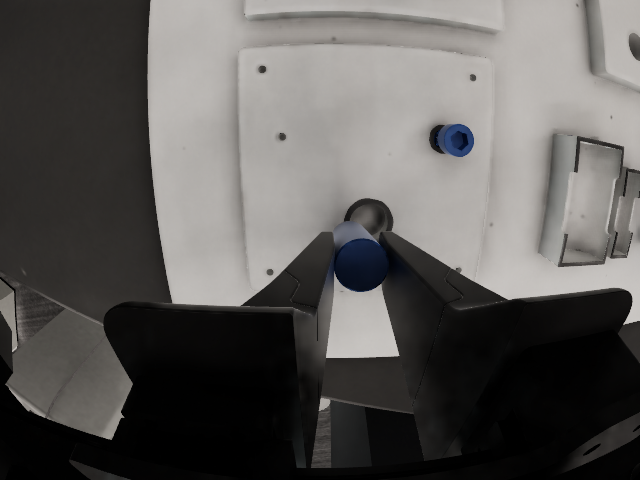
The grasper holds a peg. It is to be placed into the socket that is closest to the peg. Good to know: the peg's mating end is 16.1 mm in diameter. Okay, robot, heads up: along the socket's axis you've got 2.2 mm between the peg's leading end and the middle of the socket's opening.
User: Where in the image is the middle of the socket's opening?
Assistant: (368, 223)

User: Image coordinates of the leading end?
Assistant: (349, 239)

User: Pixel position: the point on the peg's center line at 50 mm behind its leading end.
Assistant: (361, 265)

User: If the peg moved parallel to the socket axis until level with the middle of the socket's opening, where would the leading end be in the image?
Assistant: (348, 237)

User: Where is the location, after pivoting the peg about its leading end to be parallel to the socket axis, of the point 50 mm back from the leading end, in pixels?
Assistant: (361, 293)

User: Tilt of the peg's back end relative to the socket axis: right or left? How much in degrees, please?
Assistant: Right, 3 deg

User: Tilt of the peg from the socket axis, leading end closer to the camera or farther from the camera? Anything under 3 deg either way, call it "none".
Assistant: Farther

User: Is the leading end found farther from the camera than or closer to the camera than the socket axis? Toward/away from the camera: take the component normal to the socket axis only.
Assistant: Farther
